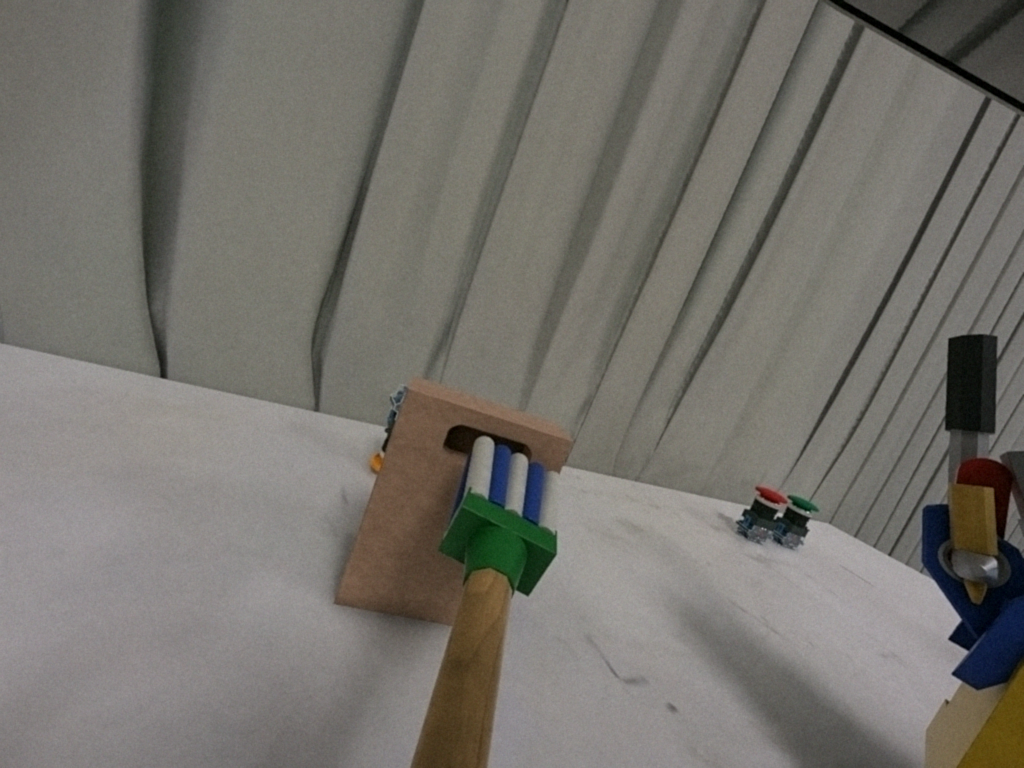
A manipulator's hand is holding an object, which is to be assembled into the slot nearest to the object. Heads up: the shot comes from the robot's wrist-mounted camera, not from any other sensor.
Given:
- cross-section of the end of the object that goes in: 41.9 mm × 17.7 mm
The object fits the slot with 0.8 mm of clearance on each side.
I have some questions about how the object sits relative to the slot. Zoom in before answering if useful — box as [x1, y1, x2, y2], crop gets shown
[340, 208, 900, 768]
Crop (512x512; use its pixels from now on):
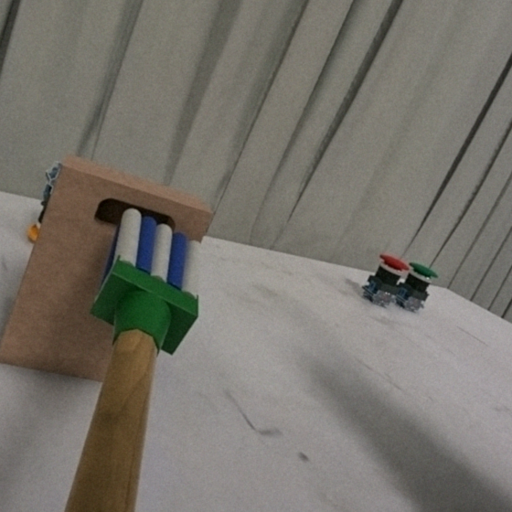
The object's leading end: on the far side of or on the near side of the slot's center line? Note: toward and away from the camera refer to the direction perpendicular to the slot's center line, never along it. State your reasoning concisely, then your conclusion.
Leading end at (159, 237), slot at (135, 223)
Gap along the axis ≈ 19.5 mm
Pushed straight in, it lands at (153, 222)
Its miss has a component of 5.5 px to the far side
Scale that way ≈ 1.75 px/mm
Offset = 5.5 / 1.75 = 3.1 mm
Answer: far side
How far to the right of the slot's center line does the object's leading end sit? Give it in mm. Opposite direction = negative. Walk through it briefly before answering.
Leading end at (159, 237), slot at (135, 223)
Gap along the axis ≈ 19.5 mm
Pushed straight in, it lands at (153, 222)
Its miss has a component of 17.7 px right
Scale that way ≈ 1.88 px/mm
Offset = 17.7 / 1.88 = 9.4 mm
Answer: 9.4
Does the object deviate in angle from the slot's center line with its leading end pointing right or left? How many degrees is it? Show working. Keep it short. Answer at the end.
Leading end at (159, 237)
50 mm back along its center line: (144, 308)
If it were straight, that would be at (184, 299)
The difference has a component of 41.3 px left
At about 2.95 px/mm, that's 41.3 / 2.95 = 14.0 mm
Its back end leans asin(14.0 / 50) = 16° that way, so its leading end points right
Answer: right, 16°
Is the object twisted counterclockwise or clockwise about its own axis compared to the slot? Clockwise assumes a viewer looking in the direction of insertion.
clockwise
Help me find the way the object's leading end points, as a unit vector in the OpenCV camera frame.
[0.11, -0.27, 0.96]
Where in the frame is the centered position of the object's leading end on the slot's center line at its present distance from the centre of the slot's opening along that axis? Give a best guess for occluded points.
(139, 238)
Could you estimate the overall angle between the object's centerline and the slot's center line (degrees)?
16°
